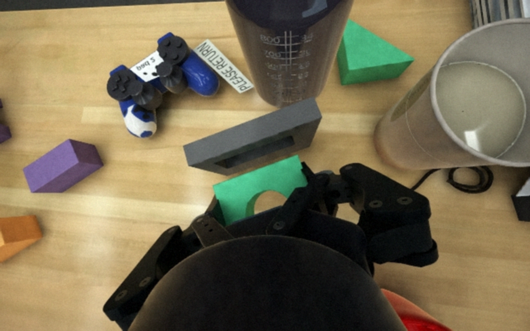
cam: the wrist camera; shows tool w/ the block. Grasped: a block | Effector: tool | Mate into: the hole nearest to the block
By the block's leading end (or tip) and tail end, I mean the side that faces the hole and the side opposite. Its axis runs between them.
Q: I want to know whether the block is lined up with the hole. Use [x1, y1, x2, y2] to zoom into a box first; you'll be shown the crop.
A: [120, 80, 330, 290]
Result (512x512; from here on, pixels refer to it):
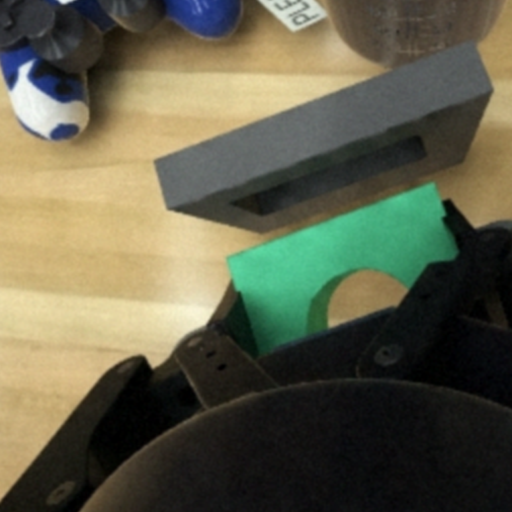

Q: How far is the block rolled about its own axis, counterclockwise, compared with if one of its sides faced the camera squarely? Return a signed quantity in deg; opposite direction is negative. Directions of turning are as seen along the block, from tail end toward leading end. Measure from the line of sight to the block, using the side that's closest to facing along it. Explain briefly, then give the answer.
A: Across its leading end, its midline runs from (243, 257) to (432, 189)
Square to the camera, that would run from (239, 257) to (431, 191)
So it's rolled about 8° counterclockwise
Final answer: 8

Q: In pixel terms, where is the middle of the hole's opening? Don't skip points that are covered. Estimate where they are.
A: (336, 178)

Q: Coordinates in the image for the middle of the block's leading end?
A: (336, 224)

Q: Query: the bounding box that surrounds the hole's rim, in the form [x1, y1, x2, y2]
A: [227, 129, 430, 216]

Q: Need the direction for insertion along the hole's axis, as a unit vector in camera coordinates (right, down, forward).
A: [-0.32, -0.93, 0.17]

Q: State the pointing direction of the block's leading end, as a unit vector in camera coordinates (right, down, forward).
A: [-0.33, -0.93, 0.15]

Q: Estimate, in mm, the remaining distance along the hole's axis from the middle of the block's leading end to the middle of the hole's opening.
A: 20.3 mm

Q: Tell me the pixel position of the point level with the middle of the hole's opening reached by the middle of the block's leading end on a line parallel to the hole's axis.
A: (319, 172)
